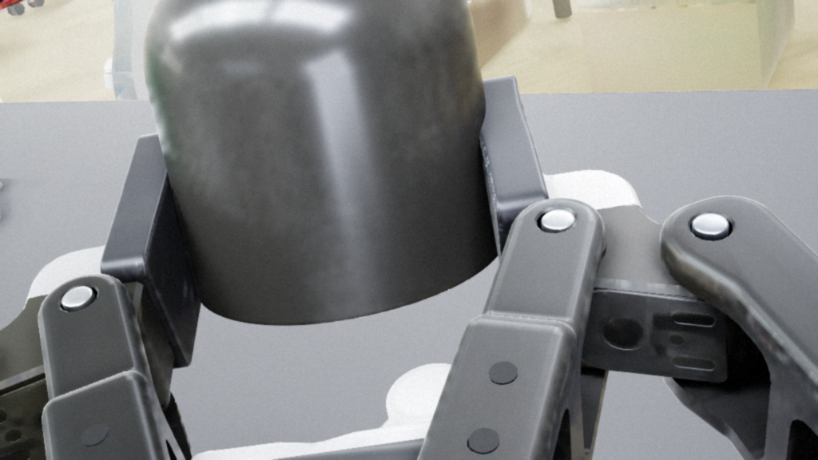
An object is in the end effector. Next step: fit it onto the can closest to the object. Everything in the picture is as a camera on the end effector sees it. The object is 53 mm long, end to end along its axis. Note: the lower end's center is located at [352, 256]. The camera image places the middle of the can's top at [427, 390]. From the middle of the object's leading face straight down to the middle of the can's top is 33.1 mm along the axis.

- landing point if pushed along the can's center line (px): [403, 399]
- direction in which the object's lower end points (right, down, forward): [0.17, 0.93, 0.33]
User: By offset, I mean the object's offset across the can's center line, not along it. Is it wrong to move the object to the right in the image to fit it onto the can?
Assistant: No
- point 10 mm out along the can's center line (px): [413, 350]
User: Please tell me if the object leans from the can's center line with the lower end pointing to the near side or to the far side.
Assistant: near side
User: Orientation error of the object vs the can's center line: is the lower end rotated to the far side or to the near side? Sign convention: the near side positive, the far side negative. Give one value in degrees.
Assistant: +11
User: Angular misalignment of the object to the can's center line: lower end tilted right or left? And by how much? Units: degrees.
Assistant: left, 8°
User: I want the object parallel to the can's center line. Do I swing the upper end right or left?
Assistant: left
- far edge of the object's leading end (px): [335, 213]
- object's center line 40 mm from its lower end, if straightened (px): [274, 39]
